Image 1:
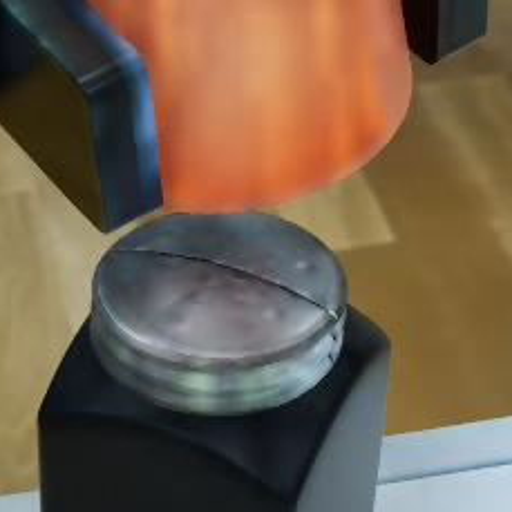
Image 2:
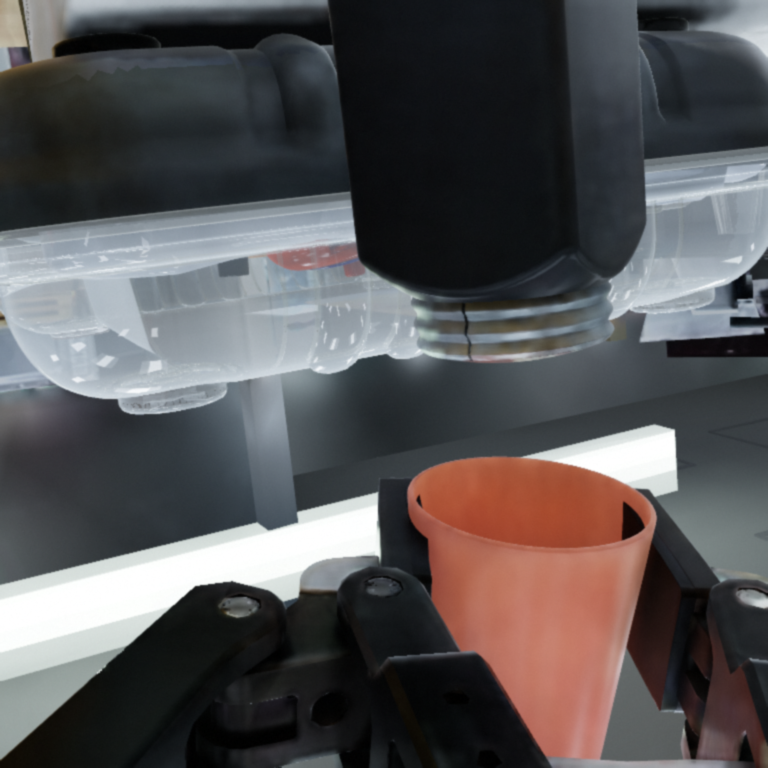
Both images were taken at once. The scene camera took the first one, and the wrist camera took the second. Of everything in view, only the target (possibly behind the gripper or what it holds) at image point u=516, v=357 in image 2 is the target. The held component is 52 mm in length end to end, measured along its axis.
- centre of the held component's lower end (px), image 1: [227, 94]
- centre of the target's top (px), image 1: [214, 257]
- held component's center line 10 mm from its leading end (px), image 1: [220, 23]
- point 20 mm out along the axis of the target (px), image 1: [214, 115]
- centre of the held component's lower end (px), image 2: [530, 494]
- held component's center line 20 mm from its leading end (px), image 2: [521, 605]
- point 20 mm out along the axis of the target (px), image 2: [526, 478]
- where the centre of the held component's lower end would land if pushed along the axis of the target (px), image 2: [519, 355]
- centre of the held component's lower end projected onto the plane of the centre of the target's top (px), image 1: [226, 262]
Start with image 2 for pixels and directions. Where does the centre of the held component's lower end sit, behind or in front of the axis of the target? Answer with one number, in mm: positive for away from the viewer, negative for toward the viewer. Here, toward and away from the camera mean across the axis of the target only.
1.8
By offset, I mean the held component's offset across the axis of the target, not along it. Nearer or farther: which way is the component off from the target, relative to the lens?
Farther
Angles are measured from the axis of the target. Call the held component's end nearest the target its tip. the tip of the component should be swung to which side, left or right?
left
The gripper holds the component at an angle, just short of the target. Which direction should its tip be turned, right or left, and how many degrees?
Left, 8.6 degrees
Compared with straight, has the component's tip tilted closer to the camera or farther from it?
Closer to the camera.
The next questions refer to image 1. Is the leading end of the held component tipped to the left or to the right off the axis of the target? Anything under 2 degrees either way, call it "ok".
right
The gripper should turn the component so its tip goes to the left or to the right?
So the tip goes to the left.
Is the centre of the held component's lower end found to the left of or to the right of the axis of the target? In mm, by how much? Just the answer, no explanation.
1.5 mm right
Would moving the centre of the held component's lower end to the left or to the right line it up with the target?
left
